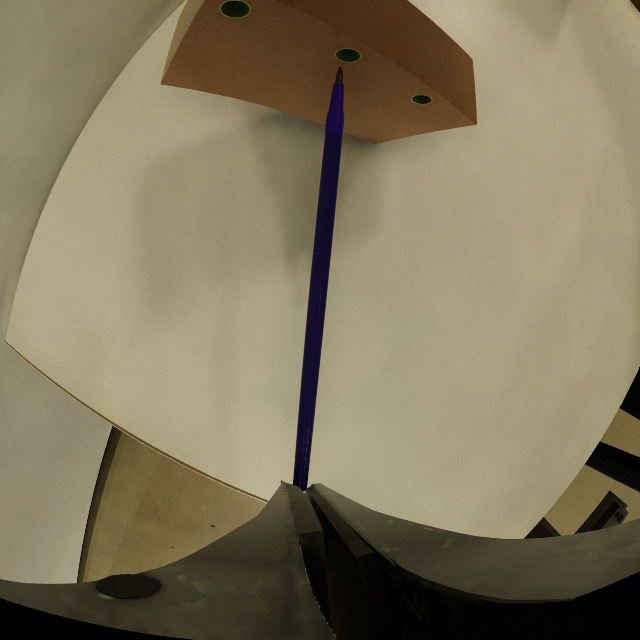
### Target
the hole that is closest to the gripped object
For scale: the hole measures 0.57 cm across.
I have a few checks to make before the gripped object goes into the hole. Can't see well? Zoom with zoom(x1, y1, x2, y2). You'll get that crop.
zoom(280, 40, 430, 190)
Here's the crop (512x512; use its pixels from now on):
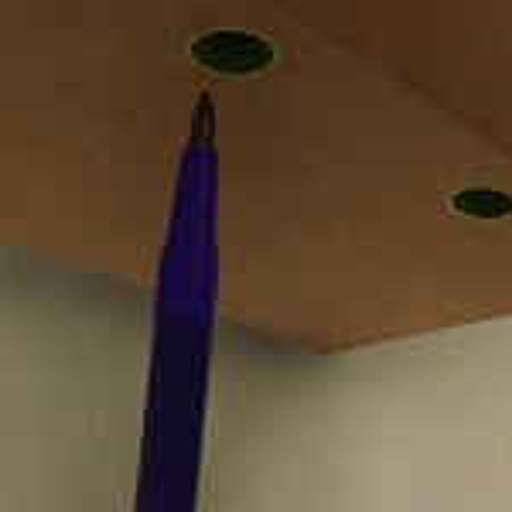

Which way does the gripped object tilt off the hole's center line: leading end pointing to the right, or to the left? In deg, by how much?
Right, 1.3°

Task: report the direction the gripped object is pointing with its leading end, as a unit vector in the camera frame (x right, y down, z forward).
[0.10, -0.97, -0.20]

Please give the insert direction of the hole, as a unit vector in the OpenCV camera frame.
[0.07, -0.98, -0.20]

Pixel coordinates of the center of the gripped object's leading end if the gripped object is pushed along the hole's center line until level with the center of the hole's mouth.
(208, 65)

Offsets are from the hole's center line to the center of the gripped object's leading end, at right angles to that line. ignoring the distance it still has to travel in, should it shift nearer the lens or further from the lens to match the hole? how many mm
nearer the lens, 1.9 mm

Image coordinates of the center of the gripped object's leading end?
(206, 94)

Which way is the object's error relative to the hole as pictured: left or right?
Left

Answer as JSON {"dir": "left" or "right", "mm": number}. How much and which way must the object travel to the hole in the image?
{"dir": "right", "mm": 1.6}

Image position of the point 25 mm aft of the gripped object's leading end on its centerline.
(174, 405)

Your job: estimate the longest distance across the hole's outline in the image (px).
83 px

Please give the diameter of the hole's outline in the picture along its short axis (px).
43 px

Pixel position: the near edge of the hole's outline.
(234, 30)
